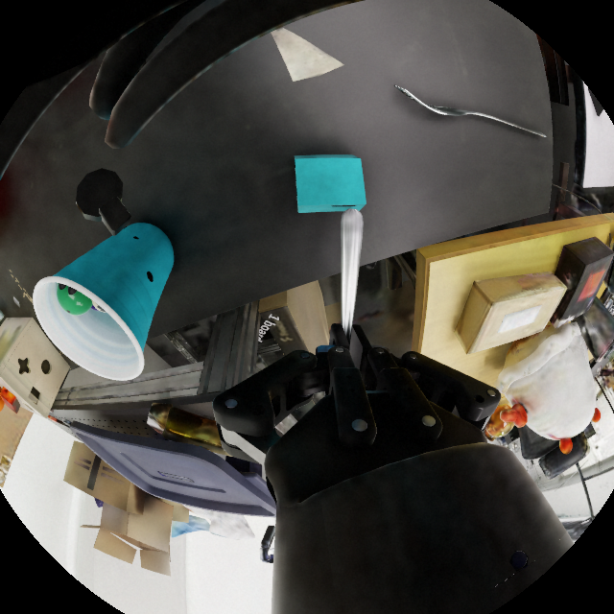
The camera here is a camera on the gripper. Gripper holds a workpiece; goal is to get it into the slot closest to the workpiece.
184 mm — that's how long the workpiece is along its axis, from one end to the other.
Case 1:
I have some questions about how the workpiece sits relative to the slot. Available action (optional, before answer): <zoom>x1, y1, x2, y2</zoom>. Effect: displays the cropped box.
<zoom>290, 190, 390, 290</zoom>
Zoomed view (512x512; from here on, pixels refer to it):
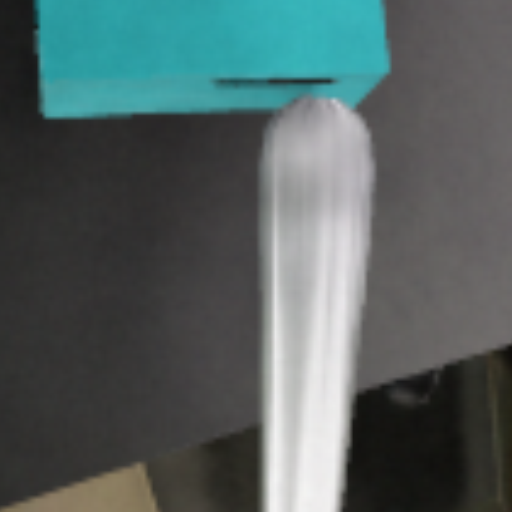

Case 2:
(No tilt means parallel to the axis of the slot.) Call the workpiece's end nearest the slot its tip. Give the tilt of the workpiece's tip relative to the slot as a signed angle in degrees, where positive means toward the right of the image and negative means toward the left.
+6°

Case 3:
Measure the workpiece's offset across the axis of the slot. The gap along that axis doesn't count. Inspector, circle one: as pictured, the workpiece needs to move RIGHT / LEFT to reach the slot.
Left

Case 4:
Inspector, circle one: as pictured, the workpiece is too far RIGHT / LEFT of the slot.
Right
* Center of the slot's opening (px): [272, 82]
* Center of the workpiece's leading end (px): [318, 97]
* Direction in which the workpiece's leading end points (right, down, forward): [0.03, -0.99, -0.17]
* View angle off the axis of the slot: 75 degrees
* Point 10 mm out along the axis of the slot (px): [278, 155]
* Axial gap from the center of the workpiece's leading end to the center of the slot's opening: 2.5 mm
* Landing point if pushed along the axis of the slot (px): [317, 79]
